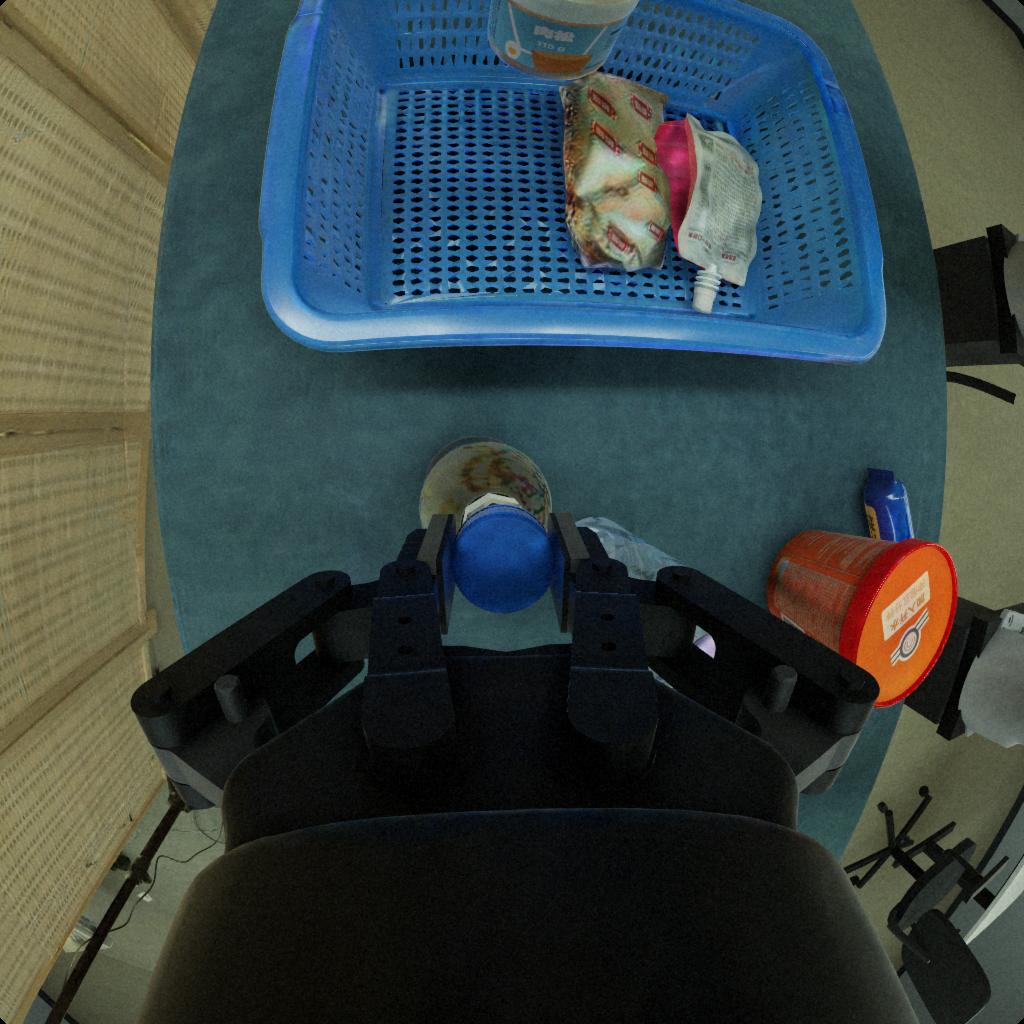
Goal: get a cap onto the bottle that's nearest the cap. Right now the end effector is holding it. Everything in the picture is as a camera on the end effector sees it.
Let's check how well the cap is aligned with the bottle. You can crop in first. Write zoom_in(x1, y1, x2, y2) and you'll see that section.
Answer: zoom_in(390, 460, 580, 650)
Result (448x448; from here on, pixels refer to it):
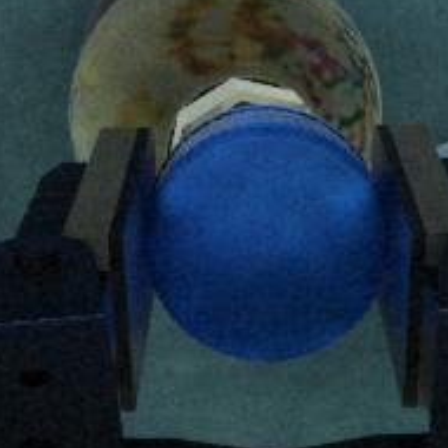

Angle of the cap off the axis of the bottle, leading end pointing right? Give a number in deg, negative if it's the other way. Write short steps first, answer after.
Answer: Leading end at x=264, y=218
10 mm back along its center line: x=266, y=233
If it were straight, that would be at x=272, y=237
The difference has a component of 6.5 px left
At about 7.94 px/mm, that's 6.5 / 7.94 = 0.8 mm
Its rear end leans asin(0.8 / 10) = 5° that way, so its leading end points right
So: 5

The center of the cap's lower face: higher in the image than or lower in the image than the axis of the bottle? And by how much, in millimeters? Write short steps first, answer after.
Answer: Leading end at x=264, y=218, bottle at x=254, y=176
Gap along the axis ≈ 13.3 mm
Pushed straight on, it lands at x=254, y=195
Its miss has a component of 19.3 px down in the image
Scale that way ≈ 6.76 px/mm
Offset = 19.3 / 6.76 = 2.9 mm
So: 2.9 mm lower

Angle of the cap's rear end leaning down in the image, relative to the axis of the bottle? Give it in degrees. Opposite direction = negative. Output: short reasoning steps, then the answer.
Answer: Leading end at x=264, y=218
10 mm back along its center line: x=266, y=233
If it were straight, that would be at x=272, y=237
The difference has a component of 3.7 px up in the image
At about 7.71 px/mm, that's 3.7 / 7.71 = 0.5 mm
Its rear end leans asin(0.5 / 10) = 3° that way, so its leading end points down in the image
So: -3

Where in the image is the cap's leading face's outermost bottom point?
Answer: x=264, y=327

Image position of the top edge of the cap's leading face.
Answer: x=263, y=103

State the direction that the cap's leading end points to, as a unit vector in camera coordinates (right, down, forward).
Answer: [-0.04, -0.12, 0.99]

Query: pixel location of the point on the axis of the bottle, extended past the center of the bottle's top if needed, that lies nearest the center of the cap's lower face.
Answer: x=264, y=197
